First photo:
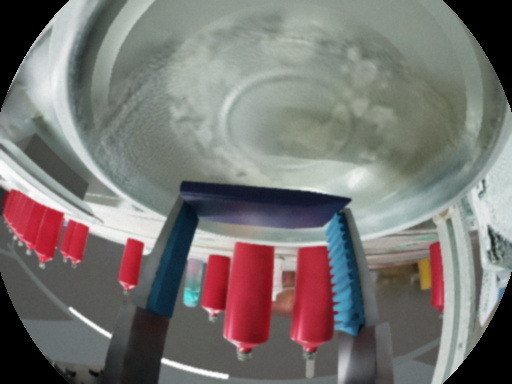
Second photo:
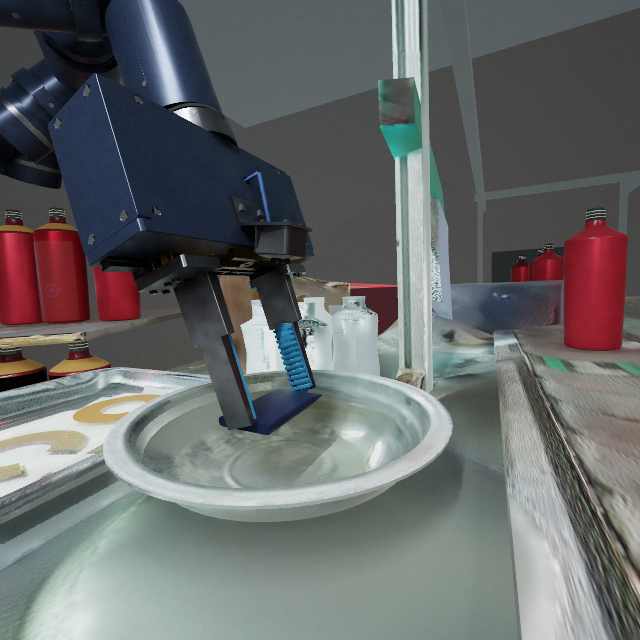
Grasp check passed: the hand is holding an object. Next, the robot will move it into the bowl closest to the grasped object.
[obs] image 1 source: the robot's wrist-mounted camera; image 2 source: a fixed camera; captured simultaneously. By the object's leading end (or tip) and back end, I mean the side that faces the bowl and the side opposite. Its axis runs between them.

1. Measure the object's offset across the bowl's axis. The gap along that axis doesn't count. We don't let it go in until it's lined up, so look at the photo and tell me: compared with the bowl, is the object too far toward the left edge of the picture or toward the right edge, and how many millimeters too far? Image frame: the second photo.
Toward the left edge, 9 mm

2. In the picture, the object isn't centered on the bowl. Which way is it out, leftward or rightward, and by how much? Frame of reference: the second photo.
Leftward, 9 mm

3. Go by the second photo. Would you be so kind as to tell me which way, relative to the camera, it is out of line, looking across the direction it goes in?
Toward the camera
